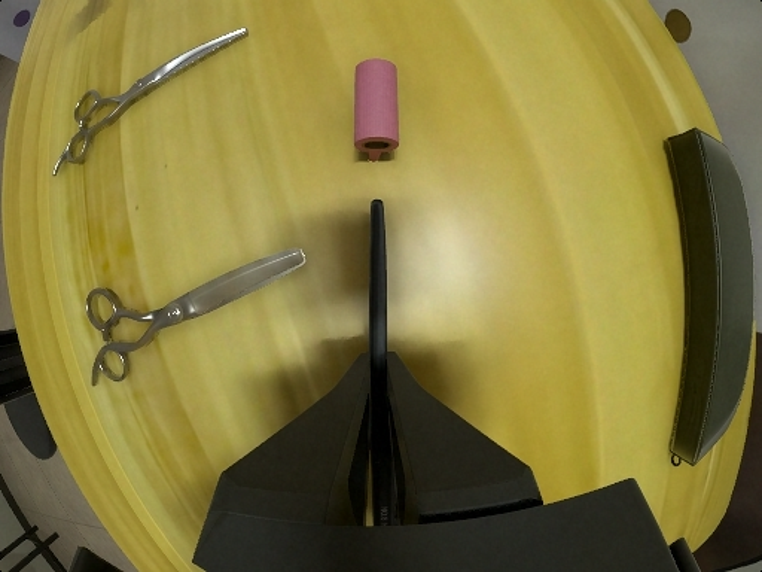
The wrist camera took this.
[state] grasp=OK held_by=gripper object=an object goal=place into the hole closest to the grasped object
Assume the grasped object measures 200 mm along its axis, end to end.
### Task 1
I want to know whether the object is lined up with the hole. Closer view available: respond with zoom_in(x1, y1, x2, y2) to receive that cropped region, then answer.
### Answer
zoom_in(260, 110, 460, 310)
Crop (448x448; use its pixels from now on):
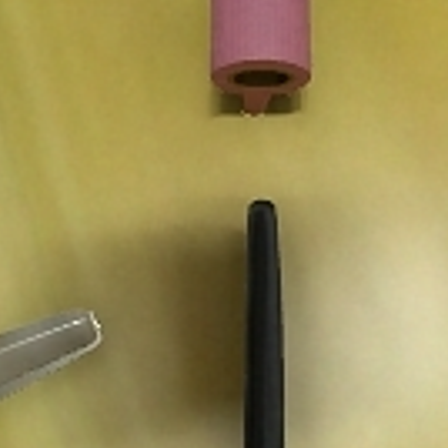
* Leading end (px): [262, 199]
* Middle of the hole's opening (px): [260, 78]
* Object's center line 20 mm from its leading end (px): [261, 323]
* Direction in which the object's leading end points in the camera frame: [0.00, -1.00, -0.04]
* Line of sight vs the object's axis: 77 degrees
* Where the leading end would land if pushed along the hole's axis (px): [260, 61]
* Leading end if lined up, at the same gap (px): [262, 209]
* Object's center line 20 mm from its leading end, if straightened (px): [263, 323]
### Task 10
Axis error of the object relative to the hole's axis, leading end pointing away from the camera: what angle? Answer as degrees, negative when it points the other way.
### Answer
1
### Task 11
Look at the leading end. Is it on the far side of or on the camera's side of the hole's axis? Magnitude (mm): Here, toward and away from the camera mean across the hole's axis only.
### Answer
8.0 mm to the camera's side
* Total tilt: 1 degree
